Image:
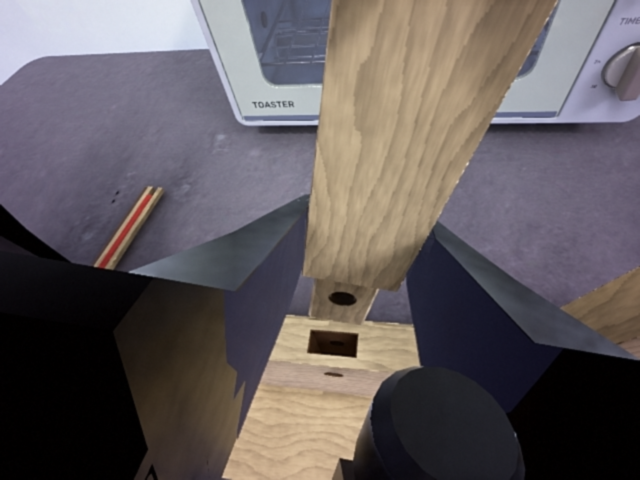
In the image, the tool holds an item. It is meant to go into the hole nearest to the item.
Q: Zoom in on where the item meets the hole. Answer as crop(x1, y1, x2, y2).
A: crop(190, 140, 450, 400)
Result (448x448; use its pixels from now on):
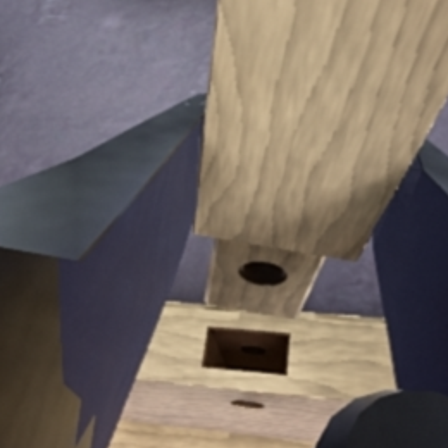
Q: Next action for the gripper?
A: Swing the item's back end 14 degrees to the left, pivoting on its leading end. Shift the item 5 mm to the left and 1 mm nearer to the camera. Then guide it straight in.
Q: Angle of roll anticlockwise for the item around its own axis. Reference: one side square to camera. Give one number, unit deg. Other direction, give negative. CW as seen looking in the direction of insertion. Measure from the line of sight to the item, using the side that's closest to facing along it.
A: 9
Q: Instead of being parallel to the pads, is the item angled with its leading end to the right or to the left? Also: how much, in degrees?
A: 0 degrees
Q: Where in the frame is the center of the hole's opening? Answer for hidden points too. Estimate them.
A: (246, 349)
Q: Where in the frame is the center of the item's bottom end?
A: (252, 294)
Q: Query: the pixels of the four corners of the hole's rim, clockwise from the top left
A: (208, 327), (288, 333), (285, 374), (202, 366)
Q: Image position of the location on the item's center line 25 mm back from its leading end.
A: (269, 238)
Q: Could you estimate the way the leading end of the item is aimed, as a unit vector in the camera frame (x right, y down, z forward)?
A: [-0.10, 0.61, 0.79]
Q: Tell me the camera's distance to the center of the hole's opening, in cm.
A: 17.7 cm
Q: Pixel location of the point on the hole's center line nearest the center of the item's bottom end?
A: (231, 303)
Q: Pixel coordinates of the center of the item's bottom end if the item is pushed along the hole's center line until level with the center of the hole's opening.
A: (263, 342)
